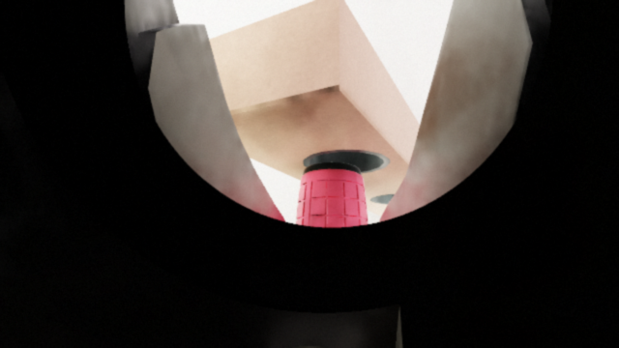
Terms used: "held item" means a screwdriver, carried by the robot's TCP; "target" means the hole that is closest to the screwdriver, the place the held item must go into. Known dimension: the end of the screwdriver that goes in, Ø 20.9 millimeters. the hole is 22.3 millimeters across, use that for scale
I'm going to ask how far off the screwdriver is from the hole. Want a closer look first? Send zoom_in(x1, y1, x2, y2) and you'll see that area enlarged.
zoom_in(230, 130, 410, 310)
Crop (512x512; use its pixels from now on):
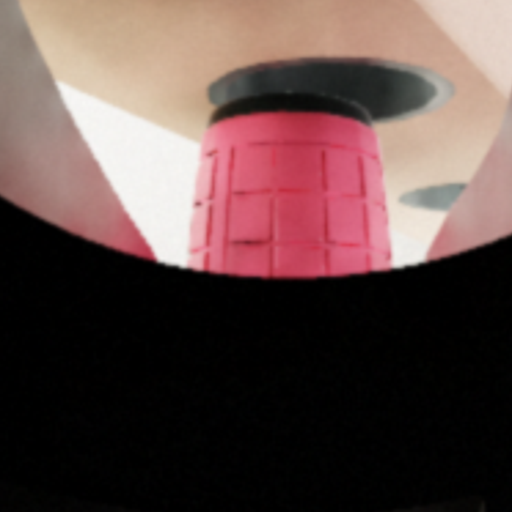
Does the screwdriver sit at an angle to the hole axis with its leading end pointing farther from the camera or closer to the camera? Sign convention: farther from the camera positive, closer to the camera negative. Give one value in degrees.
1
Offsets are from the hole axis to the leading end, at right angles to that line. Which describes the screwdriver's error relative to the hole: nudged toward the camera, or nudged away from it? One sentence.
It's nudged away from the camera.
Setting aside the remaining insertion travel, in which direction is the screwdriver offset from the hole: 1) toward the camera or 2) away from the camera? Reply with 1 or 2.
2
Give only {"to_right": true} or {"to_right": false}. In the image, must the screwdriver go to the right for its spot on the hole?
{"to_right": true}
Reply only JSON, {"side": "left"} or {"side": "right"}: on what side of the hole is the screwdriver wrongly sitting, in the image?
{"side": "left"}
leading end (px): (289, 106)
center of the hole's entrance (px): (329, 96)
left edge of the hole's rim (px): (224, 96)
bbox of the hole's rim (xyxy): [225, 62, 437, 123]
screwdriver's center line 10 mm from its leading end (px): (289, 195)
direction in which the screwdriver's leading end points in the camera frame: [0.02, -0.96, 0.28]
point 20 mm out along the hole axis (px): (330, 284)
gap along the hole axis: 0.2 mm
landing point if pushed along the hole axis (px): (289, 103)
